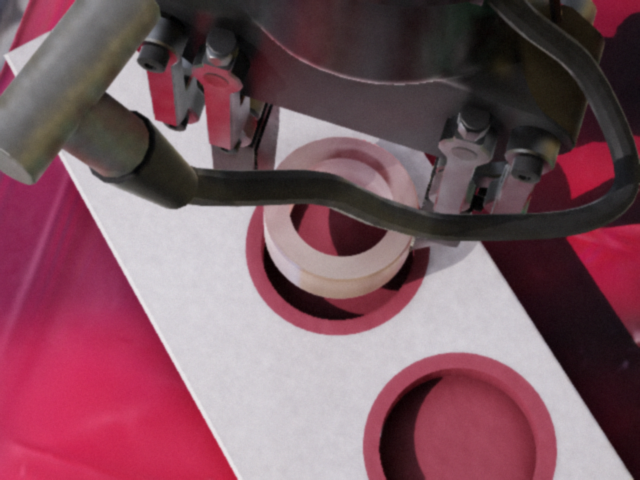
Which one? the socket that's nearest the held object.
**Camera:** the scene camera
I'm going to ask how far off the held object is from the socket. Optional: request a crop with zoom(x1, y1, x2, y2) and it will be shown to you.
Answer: zoom(160, 70, 470, 380)
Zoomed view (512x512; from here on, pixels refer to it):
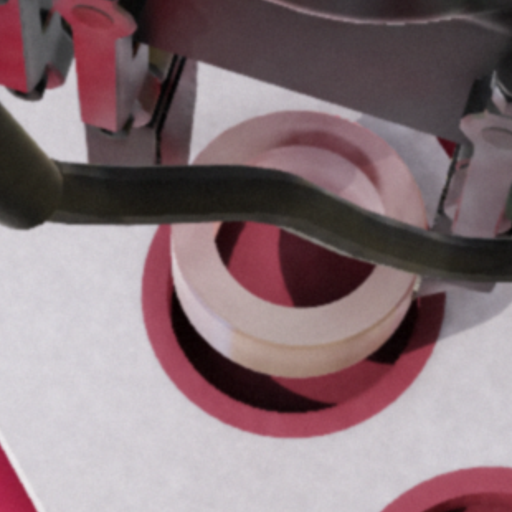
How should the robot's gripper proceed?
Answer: Tilt the held object's rear end 4 degrees left, pivoting on its lower end. Shift the held object 1 mm left and 3 mm closer to the camera. Then guide it straight in.
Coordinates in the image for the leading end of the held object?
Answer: x=294, y=260
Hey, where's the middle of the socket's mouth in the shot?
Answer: x=293, y=290
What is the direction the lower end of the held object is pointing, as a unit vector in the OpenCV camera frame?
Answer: [-0.04, 0.33, 0.94]
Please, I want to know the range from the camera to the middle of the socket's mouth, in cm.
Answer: 39.8 cm
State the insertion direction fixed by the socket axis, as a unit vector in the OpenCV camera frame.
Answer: [0.03, 0.30, 0.95]
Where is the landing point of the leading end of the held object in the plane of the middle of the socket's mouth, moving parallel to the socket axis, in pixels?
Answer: x=295, y=270
